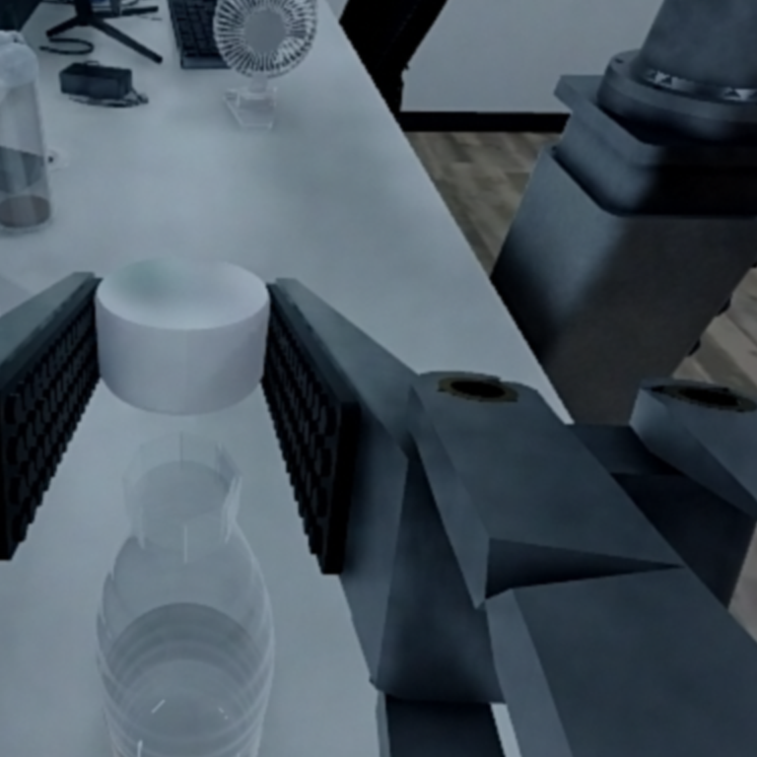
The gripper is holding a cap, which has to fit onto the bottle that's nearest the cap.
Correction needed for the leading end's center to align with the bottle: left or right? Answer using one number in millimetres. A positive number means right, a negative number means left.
+0.2
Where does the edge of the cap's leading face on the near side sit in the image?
(181, 419)
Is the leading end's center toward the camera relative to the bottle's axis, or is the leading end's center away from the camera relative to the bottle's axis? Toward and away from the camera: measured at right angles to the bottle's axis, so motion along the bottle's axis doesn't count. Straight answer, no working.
away
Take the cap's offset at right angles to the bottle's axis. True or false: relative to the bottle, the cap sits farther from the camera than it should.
True
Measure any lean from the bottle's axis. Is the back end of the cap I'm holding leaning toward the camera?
No.
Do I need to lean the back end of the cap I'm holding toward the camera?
Yes.
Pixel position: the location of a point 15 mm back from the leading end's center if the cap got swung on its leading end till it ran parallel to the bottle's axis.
(180, 313)
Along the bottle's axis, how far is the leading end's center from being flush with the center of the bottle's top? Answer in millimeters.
30.5 mm
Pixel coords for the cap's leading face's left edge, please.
(100, 370)
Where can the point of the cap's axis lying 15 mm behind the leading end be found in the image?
(182, 305)
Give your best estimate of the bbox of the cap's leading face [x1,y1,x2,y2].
[100, 333, 261, 419]
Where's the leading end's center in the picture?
(180, 371)
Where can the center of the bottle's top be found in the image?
(181, 475)
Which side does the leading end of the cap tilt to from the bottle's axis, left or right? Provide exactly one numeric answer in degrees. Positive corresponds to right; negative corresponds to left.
-1
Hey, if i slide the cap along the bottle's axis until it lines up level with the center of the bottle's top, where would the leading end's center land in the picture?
(180, 465)
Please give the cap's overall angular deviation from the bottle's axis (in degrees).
11°
